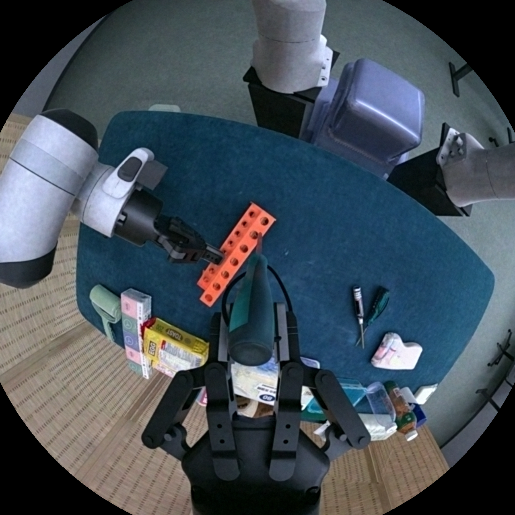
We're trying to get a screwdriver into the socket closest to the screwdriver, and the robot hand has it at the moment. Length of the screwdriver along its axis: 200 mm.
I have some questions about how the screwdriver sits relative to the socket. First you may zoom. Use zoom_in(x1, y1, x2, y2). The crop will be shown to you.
zoom_in(220, 190, 320, 290)
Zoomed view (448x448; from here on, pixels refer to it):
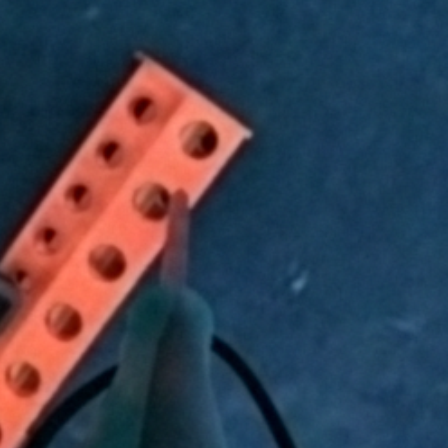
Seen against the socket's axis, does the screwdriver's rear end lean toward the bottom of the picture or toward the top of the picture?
down
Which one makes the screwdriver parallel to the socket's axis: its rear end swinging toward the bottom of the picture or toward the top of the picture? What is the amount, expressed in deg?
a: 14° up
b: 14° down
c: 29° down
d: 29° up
a
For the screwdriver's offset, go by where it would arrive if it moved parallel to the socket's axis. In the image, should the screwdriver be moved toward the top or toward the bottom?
Top
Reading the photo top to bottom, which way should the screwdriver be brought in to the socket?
Toward the top
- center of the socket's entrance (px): (198, 140)
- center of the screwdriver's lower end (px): (180, 190)
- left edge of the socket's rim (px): (178, 139)
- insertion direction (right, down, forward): [0.10, -0.18, 0.98]
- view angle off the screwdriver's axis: 17°
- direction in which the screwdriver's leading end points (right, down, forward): [0.04, -0.41, 0.91]
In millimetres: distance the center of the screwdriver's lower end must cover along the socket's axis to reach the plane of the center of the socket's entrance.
Hard to tell when looking along the axis: about 0 to 26 mm. A look from the side would settle it.
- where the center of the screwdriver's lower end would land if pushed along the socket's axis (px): (184, 188)
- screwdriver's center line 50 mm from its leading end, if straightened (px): (162, 201)
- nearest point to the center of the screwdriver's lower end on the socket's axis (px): (195, 139)
